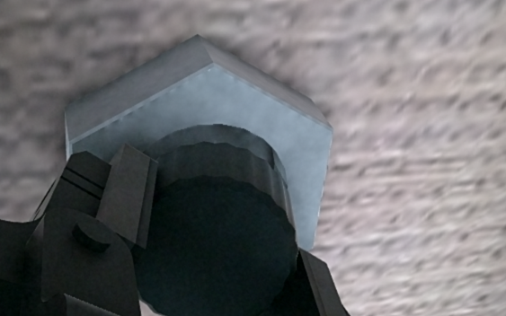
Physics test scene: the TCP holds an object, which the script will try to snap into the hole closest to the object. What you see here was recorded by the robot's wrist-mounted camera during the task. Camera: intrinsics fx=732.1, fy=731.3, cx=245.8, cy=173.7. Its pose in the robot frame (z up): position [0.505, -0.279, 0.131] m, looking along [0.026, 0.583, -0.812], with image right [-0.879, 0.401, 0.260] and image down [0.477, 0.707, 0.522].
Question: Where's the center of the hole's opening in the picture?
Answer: (203, 201)

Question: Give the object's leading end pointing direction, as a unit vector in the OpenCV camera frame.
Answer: [-0.04, -0.42, 0.91]

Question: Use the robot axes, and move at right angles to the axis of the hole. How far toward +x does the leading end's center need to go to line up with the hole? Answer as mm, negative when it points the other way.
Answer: 0.1

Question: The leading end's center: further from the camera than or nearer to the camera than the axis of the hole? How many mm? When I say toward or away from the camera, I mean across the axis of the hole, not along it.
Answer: Nearer, 0.5 mm

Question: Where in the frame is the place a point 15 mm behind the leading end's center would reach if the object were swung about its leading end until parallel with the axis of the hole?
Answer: (229, 267)

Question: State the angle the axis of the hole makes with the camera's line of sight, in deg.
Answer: 36 degrees

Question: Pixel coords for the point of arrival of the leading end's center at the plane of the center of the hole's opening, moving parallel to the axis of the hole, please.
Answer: (203, 199)

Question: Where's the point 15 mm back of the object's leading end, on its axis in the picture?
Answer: (209, 259)

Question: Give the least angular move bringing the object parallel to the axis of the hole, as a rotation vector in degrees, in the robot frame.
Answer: [-12, -8, 0]

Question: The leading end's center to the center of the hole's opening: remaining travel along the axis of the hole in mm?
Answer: 6.3 mm

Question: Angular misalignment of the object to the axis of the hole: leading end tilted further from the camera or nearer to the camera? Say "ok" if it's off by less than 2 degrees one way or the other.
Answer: Further

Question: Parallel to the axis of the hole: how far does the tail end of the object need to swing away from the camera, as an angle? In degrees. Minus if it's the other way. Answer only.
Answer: 11

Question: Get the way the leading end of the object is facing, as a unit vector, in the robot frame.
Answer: [-0.15, 0.21, -0.97]

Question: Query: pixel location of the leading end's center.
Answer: (210, 217)

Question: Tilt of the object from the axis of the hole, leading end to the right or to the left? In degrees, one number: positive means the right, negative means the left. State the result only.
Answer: 10

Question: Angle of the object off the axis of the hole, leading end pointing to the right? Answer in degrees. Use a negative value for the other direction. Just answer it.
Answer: 10

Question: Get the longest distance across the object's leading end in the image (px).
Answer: 167 px

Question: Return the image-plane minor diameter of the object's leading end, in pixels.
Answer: 146 px
